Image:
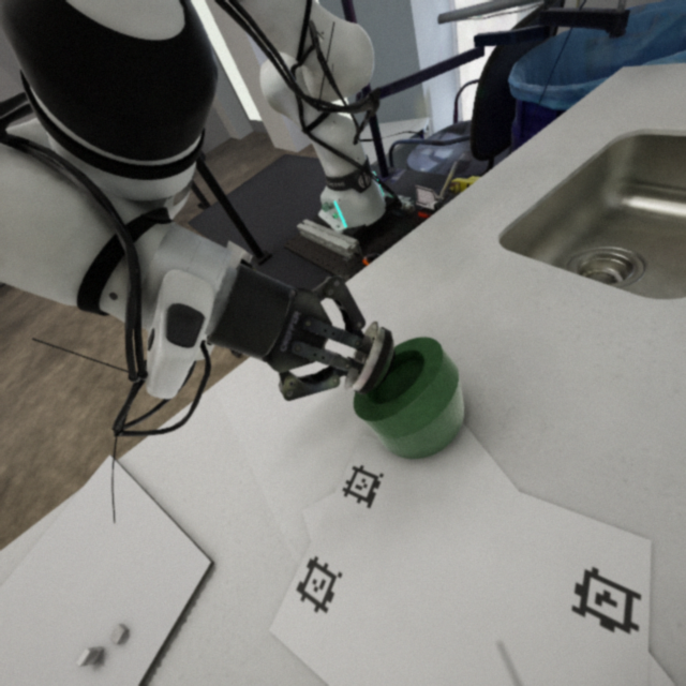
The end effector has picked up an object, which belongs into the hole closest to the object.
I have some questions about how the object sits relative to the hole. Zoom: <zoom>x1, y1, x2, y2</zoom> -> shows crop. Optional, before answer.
<zoom>340, 320, 450, 430</zoom>
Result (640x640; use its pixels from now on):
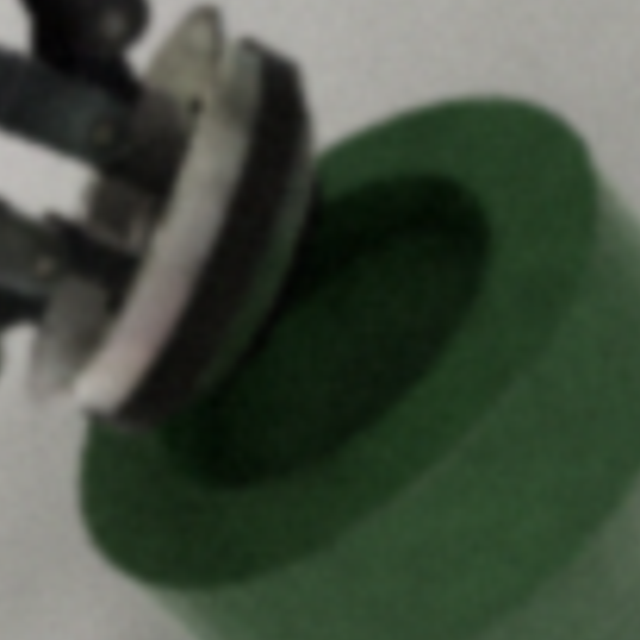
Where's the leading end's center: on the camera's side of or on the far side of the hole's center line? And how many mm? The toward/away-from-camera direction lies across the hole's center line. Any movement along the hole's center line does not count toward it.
Unclear from this view: probably between 6.0 mm to the camera's side and 4.0 mm to the far side. I'd look again from closer, or from another side.
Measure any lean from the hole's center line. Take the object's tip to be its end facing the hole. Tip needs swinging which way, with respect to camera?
Away from the camera.
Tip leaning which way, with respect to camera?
Toward the camera.
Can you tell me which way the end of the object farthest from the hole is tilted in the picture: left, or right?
Left
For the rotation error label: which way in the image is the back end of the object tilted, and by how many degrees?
Left, 23°
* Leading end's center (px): (268,271)
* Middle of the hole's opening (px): (316,323)
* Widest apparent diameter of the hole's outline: 406 px
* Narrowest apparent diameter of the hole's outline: 206 px
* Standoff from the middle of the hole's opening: 15.1 mm
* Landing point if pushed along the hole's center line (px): (316,323)
